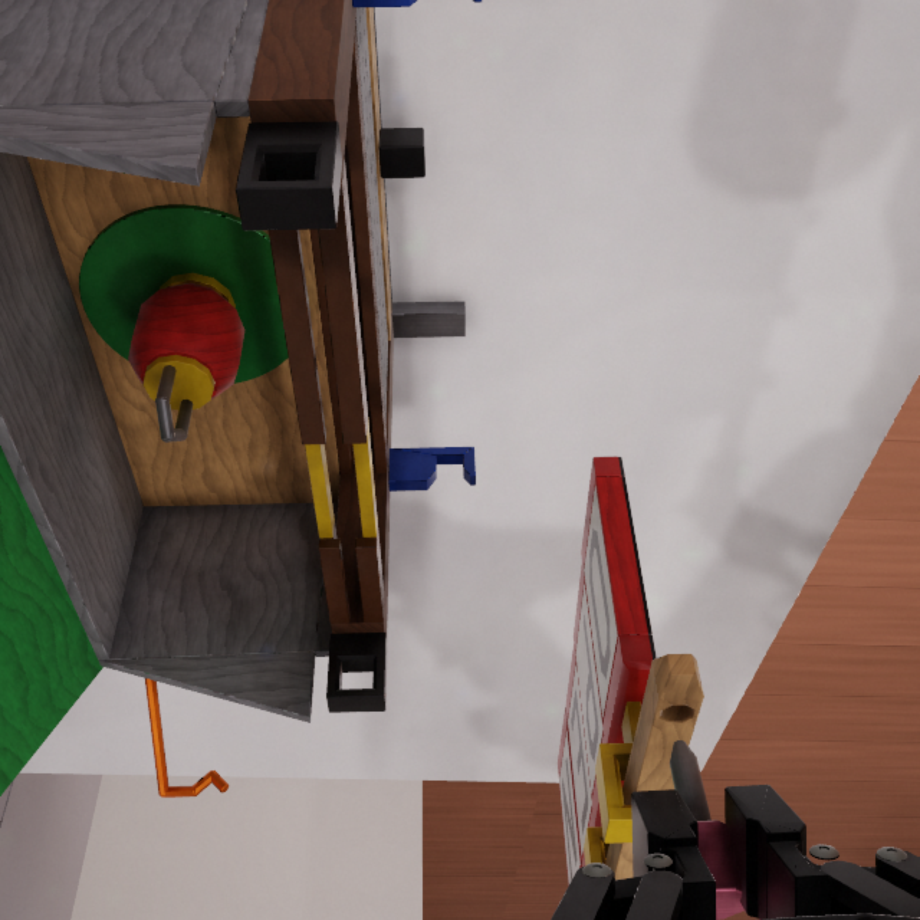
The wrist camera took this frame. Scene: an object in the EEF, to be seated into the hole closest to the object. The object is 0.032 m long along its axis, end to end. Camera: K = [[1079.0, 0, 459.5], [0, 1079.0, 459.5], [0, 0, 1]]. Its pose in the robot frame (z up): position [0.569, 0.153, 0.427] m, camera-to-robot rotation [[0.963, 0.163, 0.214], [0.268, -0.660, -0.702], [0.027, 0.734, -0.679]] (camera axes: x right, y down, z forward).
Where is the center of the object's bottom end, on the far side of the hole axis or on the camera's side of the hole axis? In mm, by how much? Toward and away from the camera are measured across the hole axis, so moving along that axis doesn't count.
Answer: 1.1 mm to the camera's side

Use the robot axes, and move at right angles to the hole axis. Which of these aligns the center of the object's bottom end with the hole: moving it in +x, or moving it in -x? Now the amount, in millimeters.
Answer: 1.1 mm +x

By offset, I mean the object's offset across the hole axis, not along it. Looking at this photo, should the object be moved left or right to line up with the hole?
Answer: It should be moved right.

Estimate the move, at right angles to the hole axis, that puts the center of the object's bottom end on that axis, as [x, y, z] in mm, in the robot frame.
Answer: [1.1, -0.6, 0.0]

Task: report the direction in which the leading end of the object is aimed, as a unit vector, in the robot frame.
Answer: [-0.02, -0.04, -1.00]

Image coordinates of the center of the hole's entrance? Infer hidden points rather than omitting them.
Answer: (677, 713)

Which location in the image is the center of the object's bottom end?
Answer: (678, 742)

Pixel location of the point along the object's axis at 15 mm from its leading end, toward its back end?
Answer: (695, 814)

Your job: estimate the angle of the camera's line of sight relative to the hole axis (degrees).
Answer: 61

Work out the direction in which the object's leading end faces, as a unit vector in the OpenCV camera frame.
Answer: [-0.06, -0.71, 0.70]

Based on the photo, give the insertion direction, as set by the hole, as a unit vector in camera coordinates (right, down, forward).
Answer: [-0.03, -0.73, 0.68]

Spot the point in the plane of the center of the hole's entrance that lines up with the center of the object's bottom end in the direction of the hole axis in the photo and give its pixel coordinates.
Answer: (673, 711)
